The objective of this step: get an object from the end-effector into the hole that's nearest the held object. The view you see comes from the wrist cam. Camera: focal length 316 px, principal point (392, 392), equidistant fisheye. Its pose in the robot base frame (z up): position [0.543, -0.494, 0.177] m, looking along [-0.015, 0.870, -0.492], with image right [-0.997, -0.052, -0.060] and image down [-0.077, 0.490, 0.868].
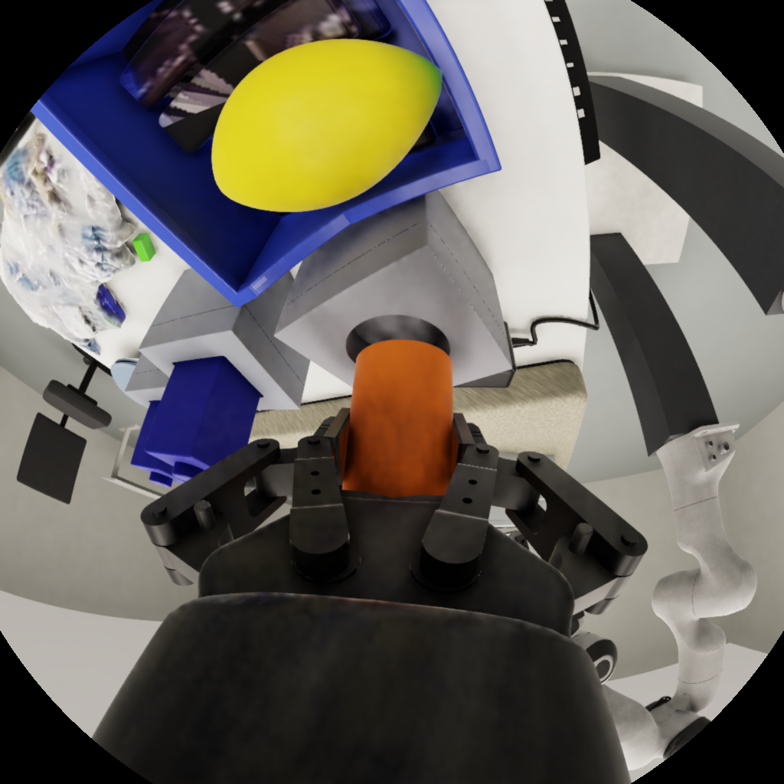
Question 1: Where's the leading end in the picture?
(404, 364)
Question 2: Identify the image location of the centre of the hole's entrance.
(397, 351)
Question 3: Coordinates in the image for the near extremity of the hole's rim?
(398, 315)
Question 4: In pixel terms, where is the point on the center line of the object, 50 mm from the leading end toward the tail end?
(398, 463)
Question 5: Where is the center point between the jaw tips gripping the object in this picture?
(400, 432)
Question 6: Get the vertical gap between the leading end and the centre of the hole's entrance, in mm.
5.7 mm
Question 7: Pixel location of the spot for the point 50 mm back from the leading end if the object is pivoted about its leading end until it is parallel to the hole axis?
(399, 460)
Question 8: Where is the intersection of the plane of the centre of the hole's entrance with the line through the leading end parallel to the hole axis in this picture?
(404, 355)
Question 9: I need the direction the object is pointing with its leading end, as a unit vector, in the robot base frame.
[0.00, -0.11, -0.99]
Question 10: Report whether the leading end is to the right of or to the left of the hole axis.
Right
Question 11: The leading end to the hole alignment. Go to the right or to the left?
Left
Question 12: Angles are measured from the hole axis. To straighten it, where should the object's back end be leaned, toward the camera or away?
It should be leaned toward the camera.
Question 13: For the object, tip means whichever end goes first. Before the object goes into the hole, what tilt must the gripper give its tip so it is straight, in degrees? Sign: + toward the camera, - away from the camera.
-7°
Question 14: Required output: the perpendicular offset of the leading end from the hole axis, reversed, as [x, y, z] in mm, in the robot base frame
[3.9, -3.2, 0.0]
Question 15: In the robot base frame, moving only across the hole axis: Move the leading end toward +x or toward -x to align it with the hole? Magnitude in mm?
+x, 3.9 mm
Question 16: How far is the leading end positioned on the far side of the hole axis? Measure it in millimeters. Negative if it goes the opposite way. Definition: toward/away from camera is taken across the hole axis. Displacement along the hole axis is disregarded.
3.4
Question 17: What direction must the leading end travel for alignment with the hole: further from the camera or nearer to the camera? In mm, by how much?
Nearer, 3.4 mm
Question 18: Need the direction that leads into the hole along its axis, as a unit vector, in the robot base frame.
[0.00, 0.00, -1.00]
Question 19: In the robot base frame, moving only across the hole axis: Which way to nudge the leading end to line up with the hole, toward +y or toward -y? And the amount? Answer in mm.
-y, 3.2 mm
